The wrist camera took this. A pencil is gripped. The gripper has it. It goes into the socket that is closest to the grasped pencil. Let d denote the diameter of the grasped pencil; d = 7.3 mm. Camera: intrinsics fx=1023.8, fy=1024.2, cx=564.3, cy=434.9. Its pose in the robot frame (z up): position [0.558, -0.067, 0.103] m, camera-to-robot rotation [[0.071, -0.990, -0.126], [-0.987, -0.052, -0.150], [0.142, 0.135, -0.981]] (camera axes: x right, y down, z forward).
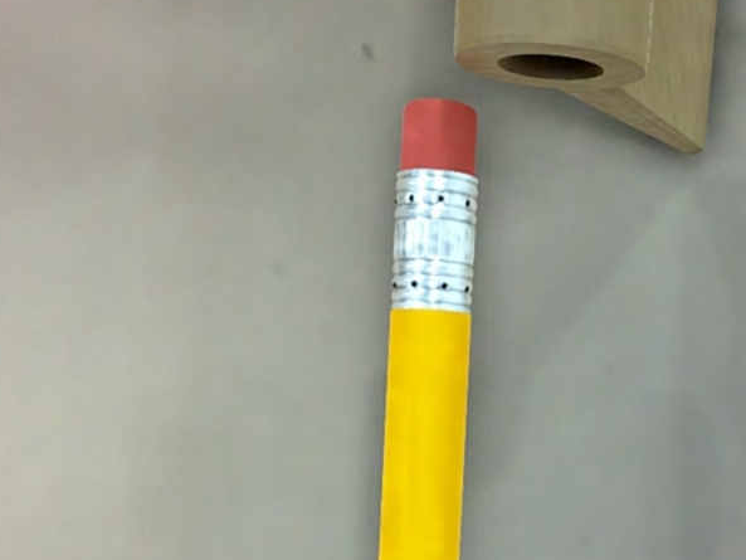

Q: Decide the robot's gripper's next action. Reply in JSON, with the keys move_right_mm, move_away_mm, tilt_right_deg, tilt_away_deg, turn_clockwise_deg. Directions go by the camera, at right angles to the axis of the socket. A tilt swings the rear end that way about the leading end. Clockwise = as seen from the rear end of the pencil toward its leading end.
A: {"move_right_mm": 9.2, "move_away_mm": -8.2, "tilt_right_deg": -1, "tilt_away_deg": 5, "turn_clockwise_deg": 0}

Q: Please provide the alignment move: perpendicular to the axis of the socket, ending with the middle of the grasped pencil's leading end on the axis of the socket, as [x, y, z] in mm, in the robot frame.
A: [0.0, -8.7, 8.7]

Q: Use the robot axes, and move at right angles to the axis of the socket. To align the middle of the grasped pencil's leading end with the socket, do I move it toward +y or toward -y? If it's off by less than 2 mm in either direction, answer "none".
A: -y

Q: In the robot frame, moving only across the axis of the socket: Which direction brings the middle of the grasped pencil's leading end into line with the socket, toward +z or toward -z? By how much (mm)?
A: +z, 9 mm

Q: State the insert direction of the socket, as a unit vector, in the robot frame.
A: [1.00, 0.00, 0.00]

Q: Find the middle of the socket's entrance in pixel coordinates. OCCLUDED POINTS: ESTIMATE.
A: (550, 67)

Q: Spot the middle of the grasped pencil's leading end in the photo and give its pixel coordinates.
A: (441, 107)

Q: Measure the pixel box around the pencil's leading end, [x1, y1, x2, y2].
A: [403, 96, 477, 117]

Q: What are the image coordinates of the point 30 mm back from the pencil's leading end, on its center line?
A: (424, 440)

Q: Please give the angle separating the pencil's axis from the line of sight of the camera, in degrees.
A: 75.1°

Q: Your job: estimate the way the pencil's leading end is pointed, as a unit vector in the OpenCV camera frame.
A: [0.05, -1.00, -0.04]

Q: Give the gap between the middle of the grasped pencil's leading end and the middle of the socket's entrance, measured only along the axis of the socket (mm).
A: 2 mm

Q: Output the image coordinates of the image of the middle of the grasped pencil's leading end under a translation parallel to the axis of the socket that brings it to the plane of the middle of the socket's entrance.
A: (442, 78)

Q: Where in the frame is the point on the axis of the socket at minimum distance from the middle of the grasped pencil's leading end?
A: (548, 98)
